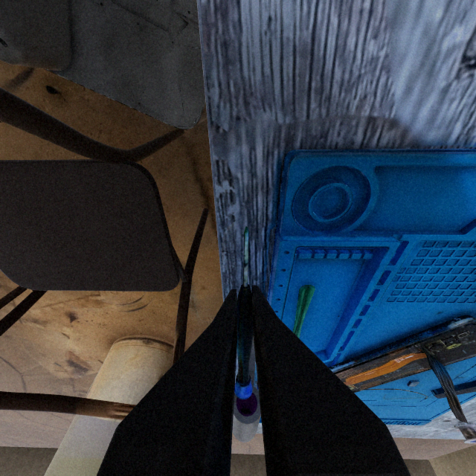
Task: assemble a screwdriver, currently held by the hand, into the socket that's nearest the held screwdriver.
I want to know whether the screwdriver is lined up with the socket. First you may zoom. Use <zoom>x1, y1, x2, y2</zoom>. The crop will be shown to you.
<zoom>180, 340, 280, 440</zoom>
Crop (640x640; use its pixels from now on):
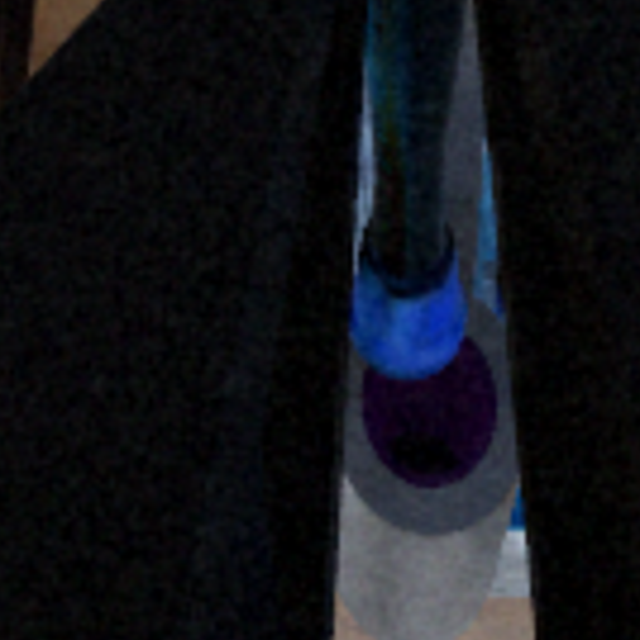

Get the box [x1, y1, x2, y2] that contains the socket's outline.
[370, 329, 487, 475]

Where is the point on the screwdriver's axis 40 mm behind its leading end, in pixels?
[412, 48]

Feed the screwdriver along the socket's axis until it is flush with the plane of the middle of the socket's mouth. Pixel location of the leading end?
[400, 394]

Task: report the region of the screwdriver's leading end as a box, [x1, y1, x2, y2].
[346, 259, 465, 385]

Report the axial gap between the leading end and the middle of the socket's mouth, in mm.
23.9 mm

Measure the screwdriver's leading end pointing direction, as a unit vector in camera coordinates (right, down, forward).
[0.00, 0.93, 0.36]

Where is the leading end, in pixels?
[406, 319]

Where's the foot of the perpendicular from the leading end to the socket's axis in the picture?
[437, 325]

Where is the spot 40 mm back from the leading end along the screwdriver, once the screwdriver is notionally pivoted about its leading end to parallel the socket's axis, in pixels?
[419, 154]

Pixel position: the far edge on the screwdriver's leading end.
[413, 260]

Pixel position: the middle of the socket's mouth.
[428, 399]

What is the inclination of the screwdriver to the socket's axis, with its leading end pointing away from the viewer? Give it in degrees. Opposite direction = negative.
-14

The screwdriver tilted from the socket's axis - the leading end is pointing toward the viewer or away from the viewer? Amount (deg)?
Toward, 14°

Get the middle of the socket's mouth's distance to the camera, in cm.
19.7 cm

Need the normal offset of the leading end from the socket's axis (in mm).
3.4 mm
